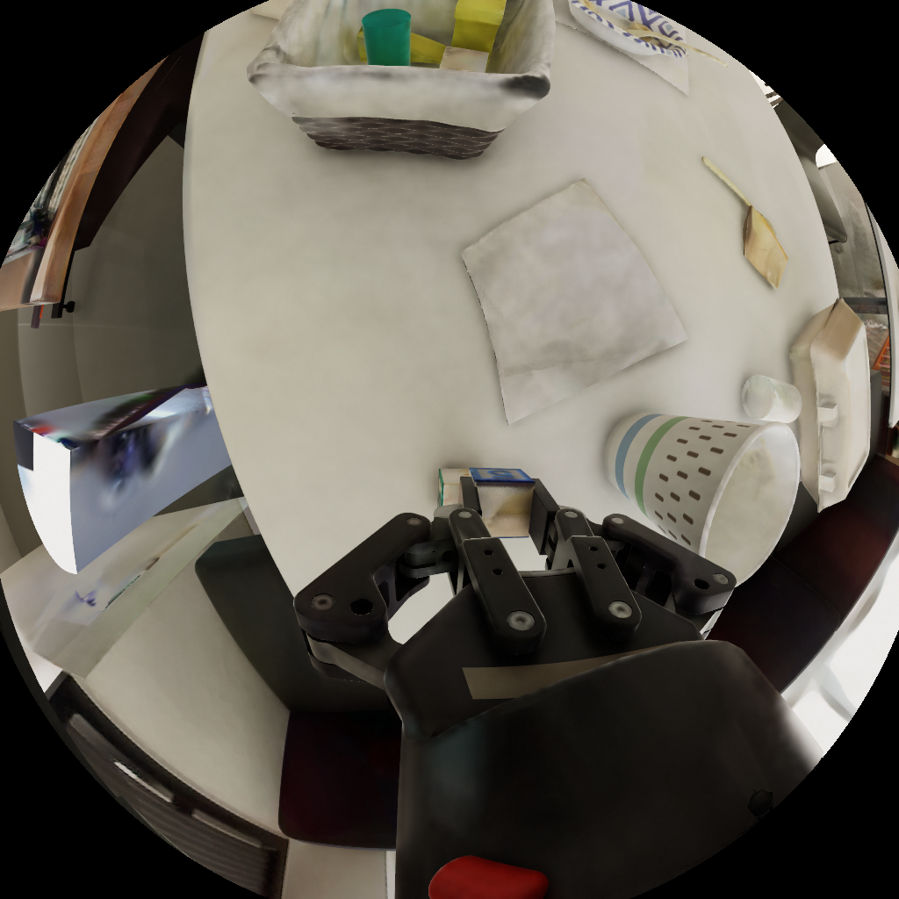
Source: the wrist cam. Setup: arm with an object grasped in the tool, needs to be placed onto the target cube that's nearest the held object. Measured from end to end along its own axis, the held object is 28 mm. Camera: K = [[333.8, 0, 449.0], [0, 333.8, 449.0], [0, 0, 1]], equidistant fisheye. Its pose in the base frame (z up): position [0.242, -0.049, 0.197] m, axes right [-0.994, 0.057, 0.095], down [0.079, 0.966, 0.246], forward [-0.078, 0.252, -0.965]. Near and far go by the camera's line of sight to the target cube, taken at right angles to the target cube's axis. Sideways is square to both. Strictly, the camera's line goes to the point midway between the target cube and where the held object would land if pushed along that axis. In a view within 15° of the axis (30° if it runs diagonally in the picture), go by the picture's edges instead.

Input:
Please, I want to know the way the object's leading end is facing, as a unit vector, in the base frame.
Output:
[-0.05, 0.10, -0.99]

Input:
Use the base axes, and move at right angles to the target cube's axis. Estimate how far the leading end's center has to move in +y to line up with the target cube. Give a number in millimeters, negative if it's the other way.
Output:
9.1

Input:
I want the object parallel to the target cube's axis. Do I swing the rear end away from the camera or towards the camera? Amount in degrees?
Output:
7 deg away

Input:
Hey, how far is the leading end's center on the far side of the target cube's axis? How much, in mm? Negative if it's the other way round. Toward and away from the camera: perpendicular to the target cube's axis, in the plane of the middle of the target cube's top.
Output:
-3.3

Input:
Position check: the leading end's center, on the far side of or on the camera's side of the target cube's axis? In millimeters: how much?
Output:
3.3 mm to the camera's side

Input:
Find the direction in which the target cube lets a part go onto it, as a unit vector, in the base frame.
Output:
[0.00, 0.00, -1.00]

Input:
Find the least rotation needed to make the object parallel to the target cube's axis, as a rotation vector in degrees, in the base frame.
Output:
[-6, -3, 0]

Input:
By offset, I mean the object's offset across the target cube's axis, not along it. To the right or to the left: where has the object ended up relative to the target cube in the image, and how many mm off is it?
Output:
To the right, 16.8 mm

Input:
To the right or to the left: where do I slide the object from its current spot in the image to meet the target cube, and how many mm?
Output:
To the left, 16.8 mm

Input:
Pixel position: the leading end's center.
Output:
(493, 493)

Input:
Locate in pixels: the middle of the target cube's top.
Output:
(466, 508)

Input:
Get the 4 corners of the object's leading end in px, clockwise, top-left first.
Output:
(468, 467), (520, 468), (516, 518), (466, 517)

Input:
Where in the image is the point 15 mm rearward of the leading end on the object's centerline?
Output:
(498, 501)

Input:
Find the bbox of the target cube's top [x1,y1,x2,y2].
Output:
[439, 483, 493, 530]

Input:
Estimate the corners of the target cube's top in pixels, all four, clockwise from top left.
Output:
(441, 483), (493, 484), (489, 530), (439, 530)

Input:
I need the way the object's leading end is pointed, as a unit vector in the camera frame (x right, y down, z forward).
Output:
[-0.04, -0.15, 0.99]

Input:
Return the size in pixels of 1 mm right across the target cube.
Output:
1.8

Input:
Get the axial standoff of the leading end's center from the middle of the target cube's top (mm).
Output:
4.3

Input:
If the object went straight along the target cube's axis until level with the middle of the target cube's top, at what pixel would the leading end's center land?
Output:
(491, 490)
